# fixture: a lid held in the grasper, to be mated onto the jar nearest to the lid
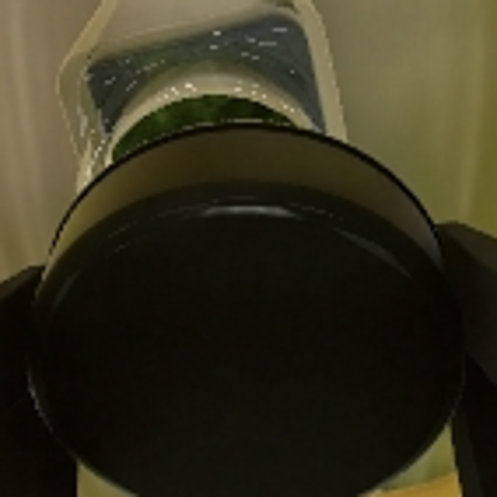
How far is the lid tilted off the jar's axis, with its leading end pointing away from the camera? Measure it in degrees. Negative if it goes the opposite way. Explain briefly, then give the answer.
Leading end at (247,308)
10 mm back along its center line: (245,370)
If it were straight, that would be at (251,367)
The difference has a component of 2.8 px farther from the camera
At about 7.96 px/mm, that's 2.8 / 7.96 = 0.4 mm
Its rear end leans asin(0.4 / 10) = 2° that way, so its leading end points closer to the camera
Answer: -2
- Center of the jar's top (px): (213,210)
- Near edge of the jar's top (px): (207,74)
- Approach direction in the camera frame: [-0.06, -0.60, 0.80]
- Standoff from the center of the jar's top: 23.1 mm
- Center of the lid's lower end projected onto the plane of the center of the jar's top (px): (240,209)
